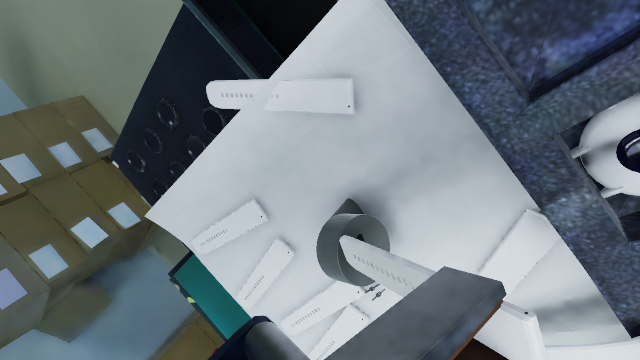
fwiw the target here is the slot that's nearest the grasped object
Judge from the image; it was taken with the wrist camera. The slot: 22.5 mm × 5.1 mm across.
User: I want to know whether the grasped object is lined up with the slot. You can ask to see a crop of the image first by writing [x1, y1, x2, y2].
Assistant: [250, 160, 450, 360]
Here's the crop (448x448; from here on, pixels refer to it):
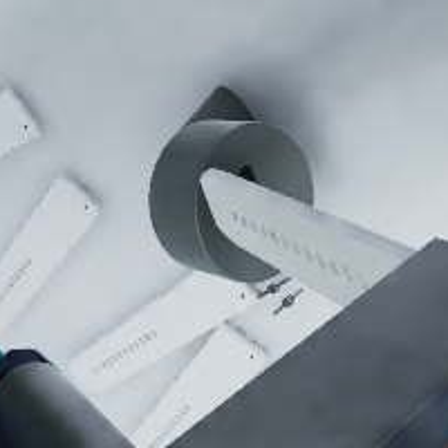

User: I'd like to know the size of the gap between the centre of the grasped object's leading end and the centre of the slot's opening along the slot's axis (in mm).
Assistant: 2

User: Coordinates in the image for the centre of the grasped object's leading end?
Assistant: x=209, y=197

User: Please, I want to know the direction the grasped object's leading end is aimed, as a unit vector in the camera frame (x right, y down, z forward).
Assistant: [-0.38, -0.05, 0.92]

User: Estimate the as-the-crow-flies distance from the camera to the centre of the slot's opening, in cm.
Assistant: 22.4 cm

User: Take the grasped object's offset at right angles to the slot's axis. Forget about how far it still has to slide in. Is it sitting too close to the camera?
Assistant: Yes

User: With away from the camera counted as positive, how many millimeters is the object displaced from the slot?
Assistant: -19 mm

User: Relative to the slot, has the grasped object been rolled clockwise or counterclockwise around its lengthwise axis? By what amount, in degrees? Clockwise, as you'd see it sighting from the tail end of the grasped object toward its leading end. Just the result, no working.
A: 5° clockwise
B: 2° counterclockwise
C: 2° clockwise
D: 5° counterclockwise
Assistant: A

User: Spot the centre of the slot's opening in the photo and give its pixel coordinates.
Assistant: x=258, y=202

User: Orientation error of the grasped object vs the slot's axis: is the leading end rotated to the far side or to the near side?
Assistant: far side

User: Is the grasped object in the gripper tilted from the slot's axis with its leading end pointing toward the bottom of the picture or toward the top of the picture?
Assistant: up

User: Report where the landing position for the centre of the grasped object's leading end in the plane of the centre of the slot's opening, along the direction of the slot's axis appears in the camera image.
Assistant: x=205, y=196
